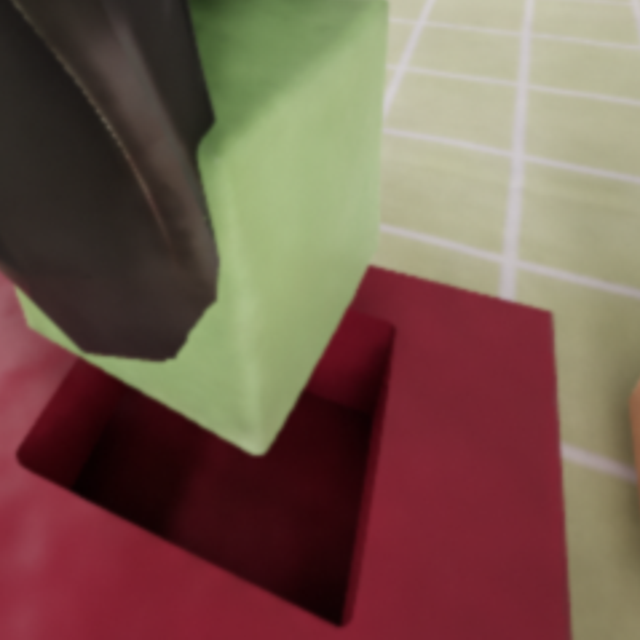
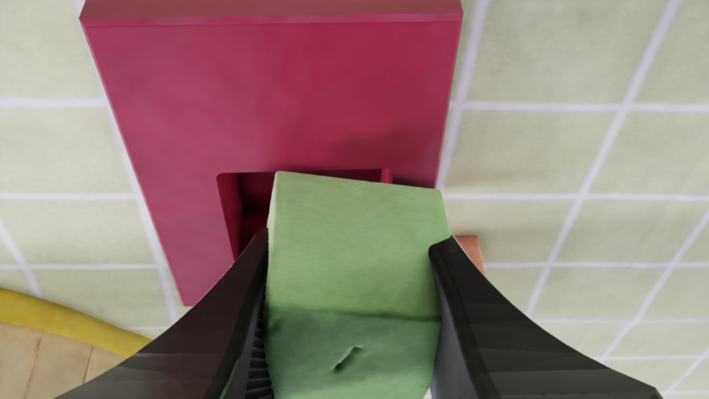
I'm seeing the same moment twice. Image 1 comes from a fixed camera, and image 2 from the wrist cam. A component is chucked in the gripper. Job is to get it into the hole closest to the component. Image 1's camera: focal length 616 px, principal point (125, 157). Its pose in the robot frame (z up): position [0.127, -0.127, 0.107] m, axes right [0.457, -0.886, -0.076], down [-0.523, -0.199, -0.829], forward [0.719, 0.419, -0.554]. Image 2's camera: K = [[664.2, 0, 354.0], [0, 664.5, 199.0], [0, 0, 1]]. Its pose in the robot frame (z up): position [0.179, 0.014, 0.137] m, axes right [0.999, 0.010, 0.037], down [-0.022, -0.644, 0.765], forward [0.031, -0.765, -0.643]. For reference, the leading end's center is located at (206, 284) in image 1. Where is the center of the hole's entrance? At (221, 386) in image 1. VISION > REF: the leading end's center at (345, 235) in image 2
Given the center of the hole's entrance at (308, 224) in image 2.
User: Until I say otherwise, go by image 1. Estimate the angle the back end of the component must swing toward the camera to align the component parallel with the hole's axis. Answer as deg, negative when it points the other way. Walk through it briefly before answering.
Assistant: Leading end at (206, 284)
10 mm back along its center line: (198, 225)
If it were straight, that would be at (205, 226)
The difference has a component of 1.0 px away from the camera
At about 5.28 px/mm, that's 1.0 / 5.28 = 0.2 mm
Its back end leans asin(0.2 / 10) = 1° that way, so its leading end points toward the camera
So: 1

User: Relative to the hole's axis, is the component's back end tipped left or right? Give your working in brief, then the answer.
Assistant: Leading end at (206, 284)
10 mm back along its center line: (198, 225)
If it were straight, that would be at (205, 226)
The difference has a component of 7.3 px left
At about 8.19 px/mm, that's 7.3 / 8.19 = 0.9 mm
Its back end leans asin(0.9 / 10) = 5° that way, so its leading end points right
So: Left

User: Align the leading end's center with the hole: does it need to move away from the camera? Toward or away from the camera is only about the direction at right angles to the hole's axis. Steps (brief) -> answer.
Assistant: Image 1: leading end at (206, 284), hole at (221, 386)
Image 2: leading end at (345, 235), hole at (308, 224)
Let g be the gap along the axis, d the offset away from image 1's camera, and s the offset to the right in image 1
s ≈ -2.0 mm
In image 1 it looks 12.4 mm out along the axis: 0.59 g + 0.81 d + 0.02 s = 12.4
In image 2 it looks 2.3 mm out along the axis: 0.79 g - 0.24 d + 0.57 s = 2.3
Solving: g = 7.4 mm, d = 10.0 mm
So: No

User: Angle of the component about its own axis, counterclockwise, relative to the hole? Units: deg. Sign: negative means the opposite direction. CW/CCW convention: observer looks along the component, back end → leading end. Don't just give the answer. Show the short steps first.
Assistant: Across its leading end, its midline runs from (106, 244) to (335, 336)
Matched to the hole, that would run from (93, 258) to (344, 316)
So it's rolled about 11° clockwise
So: -11

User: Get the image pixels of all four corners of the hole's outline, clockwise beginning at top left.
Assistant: (150, 249), (405, 323), (349, 632), (6, 460)

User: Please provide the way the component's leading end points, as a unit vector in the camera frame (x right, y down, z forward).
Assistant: [0.16, 0.84, 0.52]

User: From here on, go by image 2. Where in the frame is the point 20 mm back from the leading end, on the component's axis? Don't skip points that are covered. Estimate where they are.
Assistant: (346, 308)

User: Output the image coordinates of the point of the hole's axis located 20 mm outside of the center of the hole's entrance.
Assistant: (307, 296)

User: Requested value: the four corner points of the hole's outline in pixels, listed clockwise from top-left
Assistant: (214, 172), (393, 168), (385, 267), (236, 271)

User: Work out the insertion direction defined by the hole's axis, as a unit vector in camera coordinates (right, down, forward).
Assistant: [-0.04, -0.76, 0.64]

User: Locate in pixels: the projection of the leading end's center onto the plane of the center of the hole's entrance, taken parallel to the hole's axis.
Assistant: (344, 209)

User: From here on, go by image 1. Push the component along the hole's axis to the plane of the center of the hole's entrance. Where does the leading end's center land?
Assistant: (206, 323)

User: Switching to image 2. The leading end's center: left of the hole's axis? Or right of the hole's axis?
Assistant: Right
